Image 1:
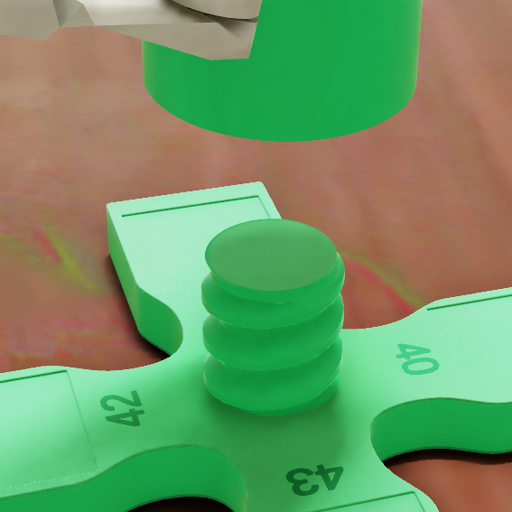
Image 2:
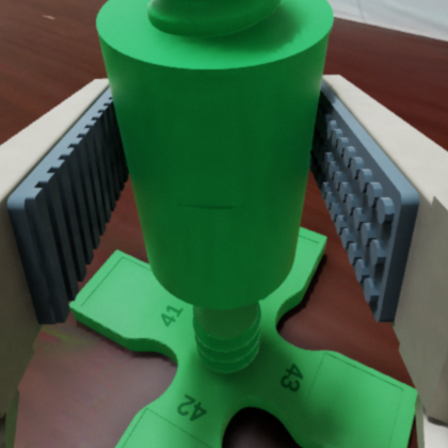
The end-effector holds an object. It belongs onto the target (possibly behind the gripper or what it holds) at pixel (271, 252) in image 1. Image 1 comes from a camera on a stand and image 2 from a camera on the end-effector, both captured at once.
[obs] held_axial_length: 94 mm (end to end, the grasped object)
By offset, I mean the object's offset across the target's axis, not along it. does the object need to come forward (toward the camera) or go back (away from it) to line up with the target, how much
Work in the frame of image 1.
forward, 1 mm

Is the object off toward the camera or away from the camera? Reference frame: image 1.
away from the camera

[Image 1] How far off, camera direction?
1 mm too far from the camera.

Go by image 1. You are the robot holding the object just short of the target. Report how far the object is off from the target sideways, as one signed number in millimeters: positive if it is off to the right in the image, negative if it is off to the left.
+1 mm

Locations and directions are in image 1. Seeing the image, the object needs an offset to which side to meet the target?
The left
